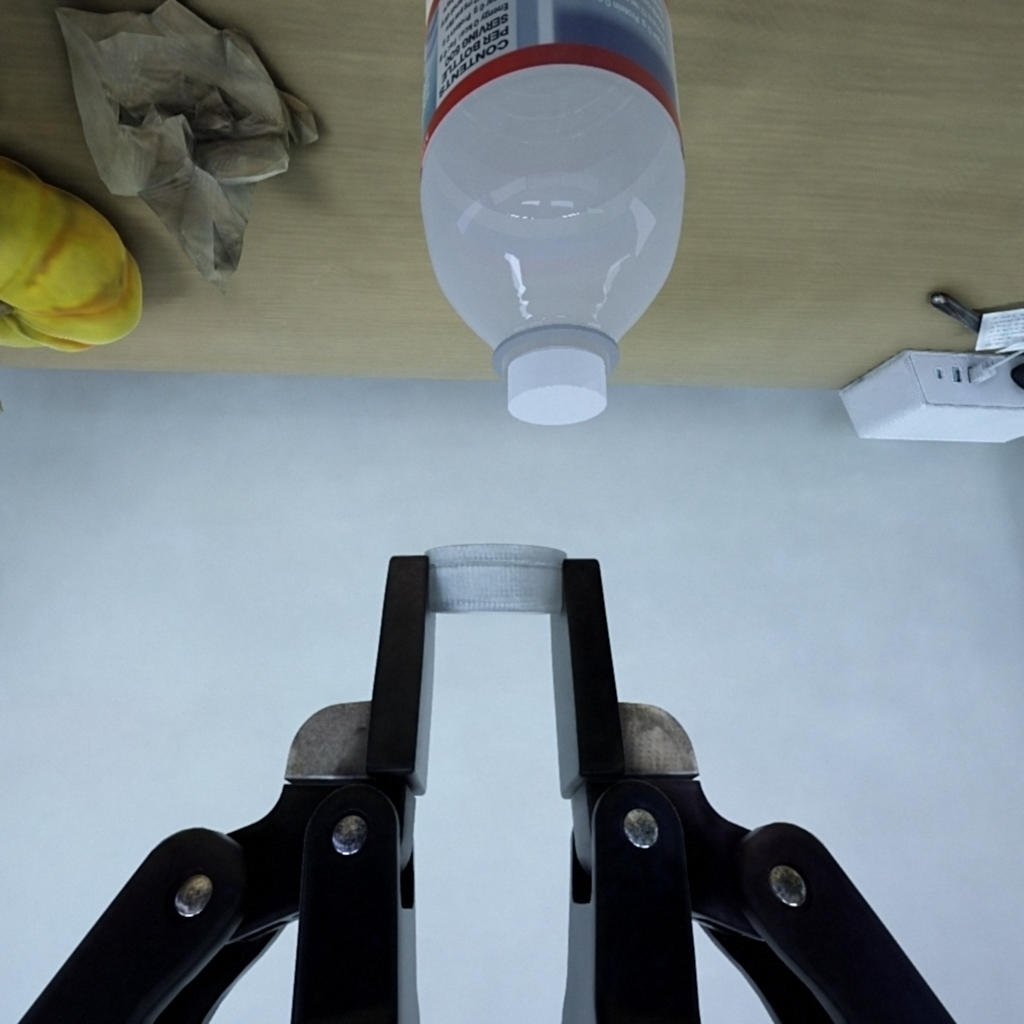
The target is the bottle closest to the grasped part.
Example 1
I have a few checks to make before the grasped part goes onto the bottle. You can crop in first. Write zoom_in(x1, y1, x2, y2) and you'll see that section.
zoom_in(260, 250, 720, 710)
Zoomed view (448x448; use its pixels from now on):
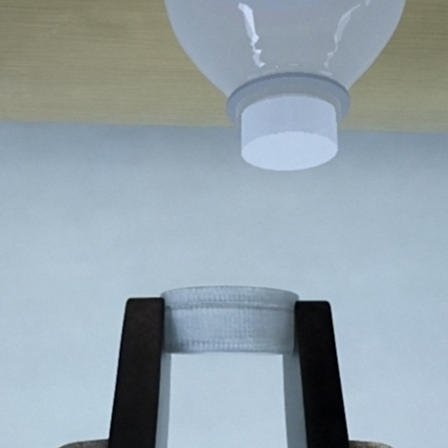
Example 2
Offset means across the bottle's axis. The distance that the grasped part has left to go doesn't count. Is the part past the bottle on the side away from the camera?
No
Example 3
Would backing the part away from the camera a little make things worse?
No
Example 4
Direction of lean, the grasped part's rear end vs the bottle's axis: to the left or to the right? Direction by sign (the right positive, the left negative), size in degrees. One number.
-1.0
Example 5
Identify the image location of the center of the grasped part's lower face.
[229, 296]
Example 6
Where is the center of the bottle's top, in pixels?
[289, 153]
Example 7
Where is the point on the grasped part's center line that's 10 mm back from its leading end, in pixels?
[229, 346]
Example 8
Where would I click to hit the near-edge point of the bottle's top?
[291, 131]
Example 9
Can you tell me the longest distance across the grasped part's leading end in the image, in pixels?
140 px
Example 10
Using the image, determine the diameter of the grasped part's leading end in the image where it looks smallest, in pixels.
19 px
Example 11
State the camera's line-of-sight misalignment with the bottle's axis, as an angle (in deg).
66.6°
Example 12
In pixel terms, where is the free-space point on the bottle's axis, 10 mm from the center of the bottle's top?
[290, 194]
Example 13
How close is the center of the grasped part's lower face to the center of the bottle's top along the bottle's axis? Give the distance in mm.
34.4 mm
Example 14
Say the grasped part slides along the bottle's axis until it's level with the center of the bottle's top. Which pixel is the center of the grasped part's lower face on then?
[228, 138]
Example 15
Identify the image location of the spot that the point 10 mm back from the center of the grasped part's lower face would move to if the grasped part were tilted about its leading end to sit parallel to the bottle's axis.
[230, 346]
